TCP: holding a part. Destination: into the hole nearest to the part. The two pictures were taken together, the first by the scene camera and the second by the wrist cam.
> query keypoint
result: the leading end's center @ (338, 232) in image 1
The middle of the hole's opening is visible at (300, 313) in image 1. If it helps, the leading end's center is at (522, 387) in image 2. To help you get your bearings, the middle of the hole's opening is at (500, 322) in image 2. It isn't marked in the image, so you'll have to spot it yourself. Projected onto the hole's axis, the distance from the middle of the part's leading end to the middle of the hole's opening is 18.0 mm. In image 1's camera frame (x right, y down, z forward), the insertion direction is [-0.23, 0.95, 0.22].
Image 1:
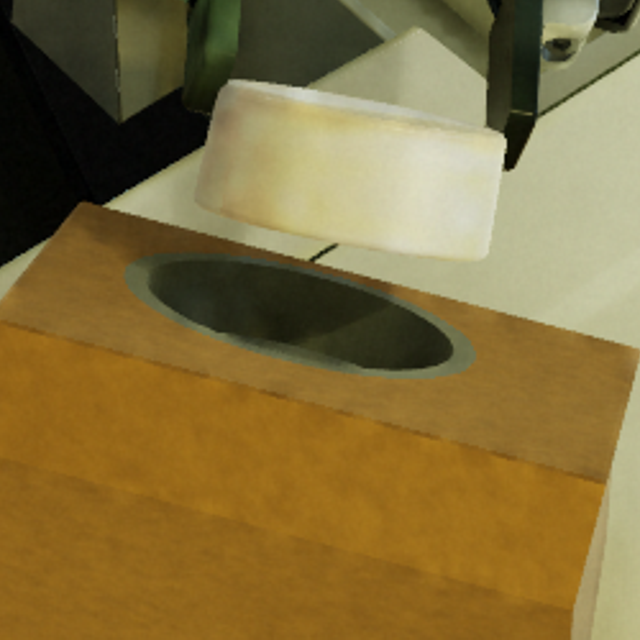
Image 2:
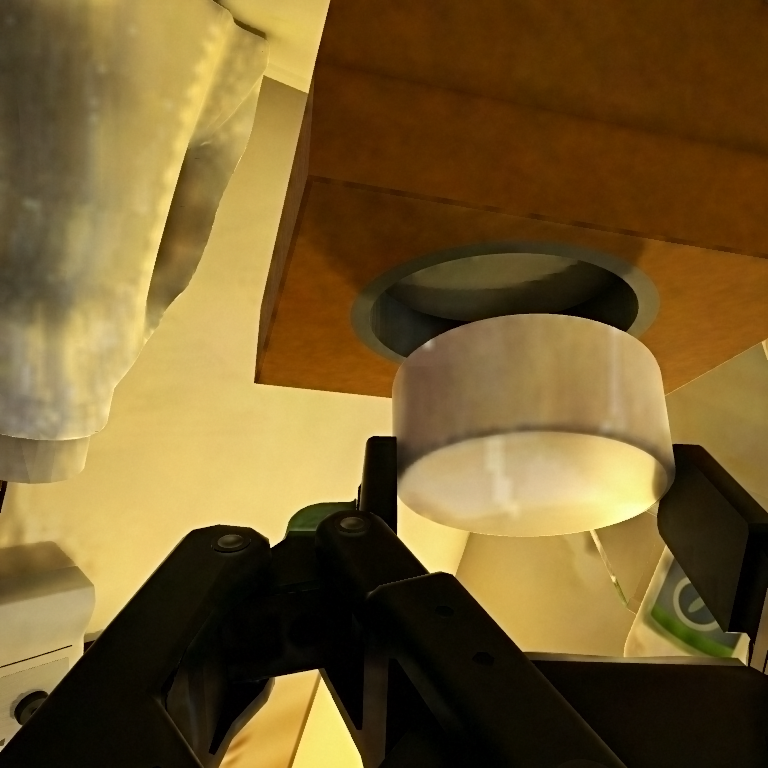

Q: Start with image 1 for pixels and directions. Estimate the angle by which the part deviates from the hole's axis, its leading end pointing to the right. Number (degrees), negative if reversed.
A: 3
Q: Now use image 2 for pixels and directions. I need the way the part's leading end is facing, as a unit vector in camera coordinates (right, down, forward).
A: [0.03, -0.86, 0.51]
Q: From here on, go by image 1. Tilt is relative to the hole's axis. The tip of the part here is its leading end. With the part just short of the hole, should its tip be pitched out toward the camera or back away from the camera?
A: Back away from the camera
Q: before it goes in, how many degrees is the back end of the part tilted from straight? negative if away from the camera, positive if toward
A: -9°
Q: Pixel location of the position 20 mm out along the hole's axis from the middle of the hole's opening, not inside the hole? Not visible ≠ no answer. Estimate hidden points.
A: (322, 222)
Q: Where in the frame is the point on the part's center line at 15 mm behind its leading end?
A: (352, 161)
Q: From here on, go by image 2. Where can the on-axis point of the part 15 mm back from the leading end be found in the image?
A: (526, 444)
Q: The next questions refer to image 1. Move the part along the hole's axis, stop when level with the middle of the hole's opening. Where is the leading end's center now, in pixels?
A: (318, 314)
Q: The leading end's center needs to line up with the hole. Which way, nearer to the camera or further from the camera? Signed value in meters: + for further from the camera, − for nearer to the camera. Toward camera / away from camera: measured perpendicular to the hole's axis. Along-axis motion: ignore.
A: -0.0027
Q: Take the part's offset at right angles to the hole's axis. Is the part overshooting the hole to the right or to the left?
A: right
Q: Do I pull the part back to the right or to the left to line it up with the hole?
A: left
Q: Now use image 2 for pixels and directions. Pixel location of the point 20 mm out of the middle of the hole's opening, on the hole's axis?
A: (503, 397)
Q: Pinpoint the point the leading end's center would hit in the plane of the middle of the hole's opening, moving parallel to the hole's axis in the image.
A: (518, 319)
